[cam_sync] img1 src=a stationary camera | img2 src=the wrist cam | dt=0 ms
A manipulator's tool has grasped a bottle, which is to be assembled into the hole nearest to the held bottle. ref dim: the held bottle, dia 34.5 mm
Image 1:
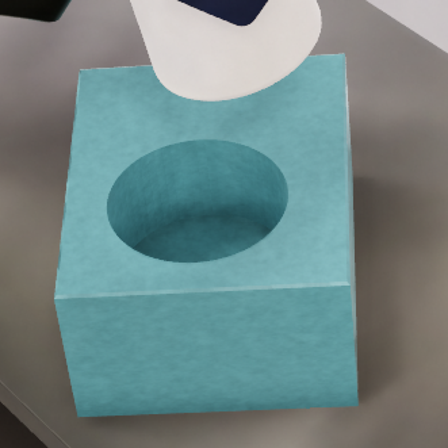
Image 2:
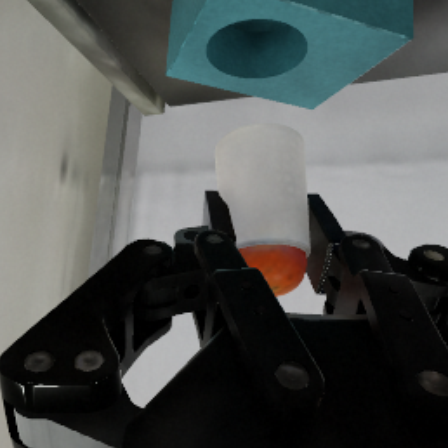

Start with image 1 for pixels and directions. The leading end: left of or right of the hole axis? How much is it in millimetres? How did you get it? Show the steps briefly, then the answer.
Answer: Leading end at (238, 46), hole at (197, 199)
Gap along the axis ≈ 32.1 mm
Pushed straight in, it lands at (251, 168)
Its miss has a component of 57.8 px right
Scale that way ≈ 4.85 px/mm
Offset = 57.8 / 4.85 = 11.9 mm
Answer: 11.9 mm right

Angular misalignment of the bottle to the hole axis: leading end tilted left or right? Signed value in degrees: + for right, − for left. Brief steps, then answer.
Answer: Leading end at (238, 46)
10 mm back along its center line: (224, 6)
If it were straight, that would be at (234, 5)
The difference has a component of 10.6 px left
At about 5.16 px/mm, that's 10.6 / 5.16 = 2.1 mm
Its rear end leans asin(2.1 / 10) = 12° that way, so its leading end points right
Answer: 12

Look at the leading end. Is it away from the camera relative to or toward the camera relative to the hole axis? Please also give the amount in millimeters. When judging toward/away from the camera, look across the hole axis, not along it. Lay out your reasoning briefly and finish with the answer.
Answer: Image 1: leading end at (238, 46), hole at (197, 199)
Image 2: leading end at (258, 147), hole at (255, 52)
Let g be the gap along the axis, d the offset away from image 1's camera, and s the offset to the right in image 1
s ≈ 11.9 mm
In image 1 it looks 28.9 mm out along the axis: 0.75 g + 0.67 d - 0.01 s = 28.9
In image 2 it looks 3.2 mm across the axis (right is positive): 0.94 d - 0.33 s = 3.2
Solving: g = 31.9 mm, d = 7.6 mm
Answer: 7.6 mm away

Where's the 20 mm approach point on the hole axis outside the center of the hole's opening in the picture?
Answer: (187, 125)

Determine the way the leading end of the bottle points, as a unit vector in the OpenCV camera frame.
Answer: [0.33, 0.68, 0.66]

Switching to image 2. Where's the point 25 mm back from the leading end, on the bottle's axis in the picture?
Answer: (262, 205)

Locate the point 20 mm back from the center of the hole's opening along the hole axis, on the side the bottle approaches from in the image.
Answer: (252, 101)

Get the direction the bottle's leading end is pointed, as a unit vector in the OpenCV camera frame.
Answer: [0.02, -0.93, 0.36]

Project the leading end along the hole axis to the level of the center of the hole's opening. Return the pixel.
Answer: (262, 72)

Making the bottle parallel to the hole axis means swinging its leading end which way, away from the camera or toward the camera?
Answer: Toward

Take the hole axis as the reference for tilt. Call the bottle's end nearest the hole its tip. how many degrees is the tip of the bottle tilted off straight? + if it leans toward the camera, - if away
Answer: -11°
